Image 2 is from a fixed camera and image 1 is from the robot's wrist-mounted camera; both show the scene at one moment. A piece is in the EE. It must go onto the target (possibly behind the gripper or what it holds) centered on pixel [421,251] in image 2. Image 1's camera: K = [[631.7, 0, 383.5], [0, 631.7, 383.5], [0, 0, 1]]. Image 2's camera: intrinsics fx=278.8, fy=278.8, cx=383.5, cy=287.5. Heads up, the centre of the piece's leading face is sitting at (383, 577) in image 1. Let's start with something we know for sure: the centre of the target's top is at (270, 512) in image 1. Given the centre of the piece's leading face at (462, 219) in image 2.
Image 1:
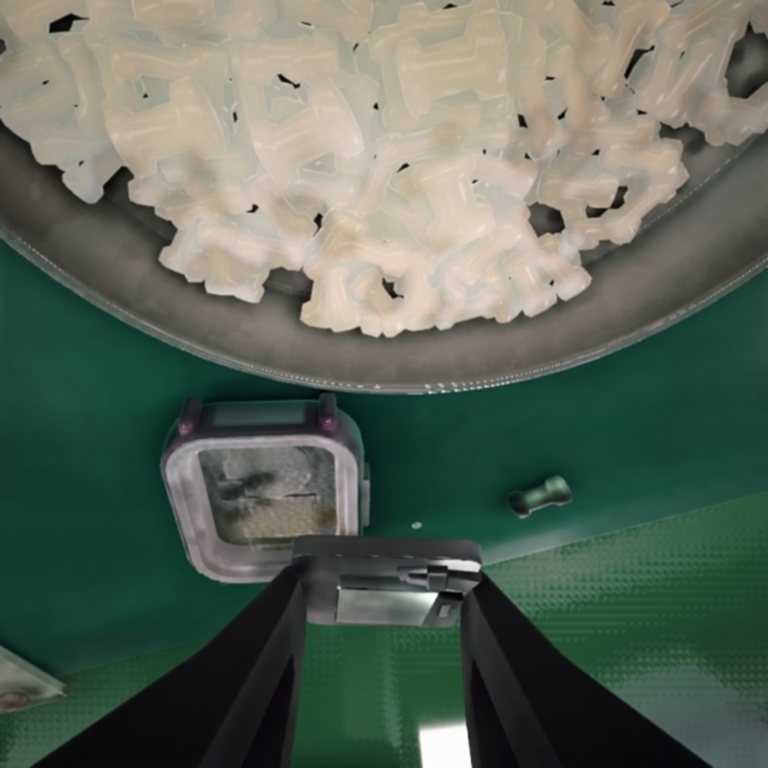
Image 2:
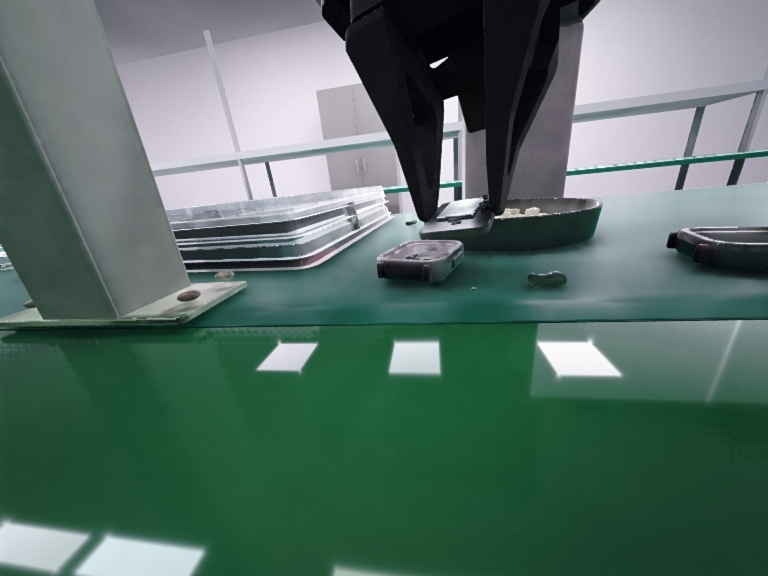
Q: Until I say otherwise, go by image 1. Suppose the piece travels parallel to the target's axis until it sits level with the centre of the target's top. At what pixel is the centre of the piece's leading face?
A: (377, 506)

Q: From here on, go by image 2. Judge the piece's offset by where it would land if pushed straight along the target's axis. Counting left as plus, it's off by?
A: -19 mm

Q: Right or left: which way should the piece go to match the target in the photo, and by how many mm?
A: Left, 19 mm

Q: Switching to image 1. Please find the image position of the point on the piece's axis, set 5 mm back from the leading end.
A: (383, 606)

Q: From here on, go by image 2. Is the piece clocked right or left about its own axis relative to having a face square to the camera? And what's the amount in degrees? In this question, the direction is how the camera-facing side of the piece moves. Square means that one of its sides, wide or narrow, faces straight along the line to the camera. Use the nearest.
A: 17° left

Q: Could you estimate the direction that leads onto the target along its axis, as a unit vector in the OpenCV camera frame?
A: [0.10, 0.93, 0.35]

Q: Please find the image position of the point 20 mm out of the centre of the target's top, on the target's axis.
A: (419, 211)

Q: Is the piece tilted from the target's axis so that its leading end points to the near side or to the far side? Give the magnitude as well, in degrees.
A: 11° to the far side

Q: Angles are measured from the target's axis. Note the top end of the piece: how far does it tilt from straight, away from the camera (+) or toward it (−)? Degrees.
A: -11°

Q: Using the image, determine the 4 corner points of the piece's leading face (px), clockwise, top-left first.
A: (443, 209), (502, 200), (488, 234), (418, 240)

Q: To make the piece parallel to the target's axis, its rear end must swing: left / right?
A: Right

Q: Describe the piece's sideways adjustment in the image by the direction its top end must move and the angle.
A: Right, 9°

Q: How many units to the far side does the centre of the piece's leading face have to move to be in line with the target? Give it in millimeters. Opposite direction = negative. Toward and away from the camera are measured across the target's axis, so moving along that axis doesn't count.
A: 7

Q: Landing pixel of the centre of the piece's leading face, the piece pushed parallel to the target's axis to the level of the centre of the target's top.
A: (462, 253)

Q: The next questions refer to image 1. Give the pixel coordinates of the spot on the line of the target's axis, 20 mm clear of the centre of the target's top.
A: (263, 608)

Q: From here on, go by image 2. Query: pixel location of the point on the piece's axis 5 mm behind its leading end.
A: (460, 209)

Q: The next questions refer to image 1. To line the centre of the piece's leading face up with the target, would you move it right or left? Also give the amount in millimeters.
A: 21 mm left
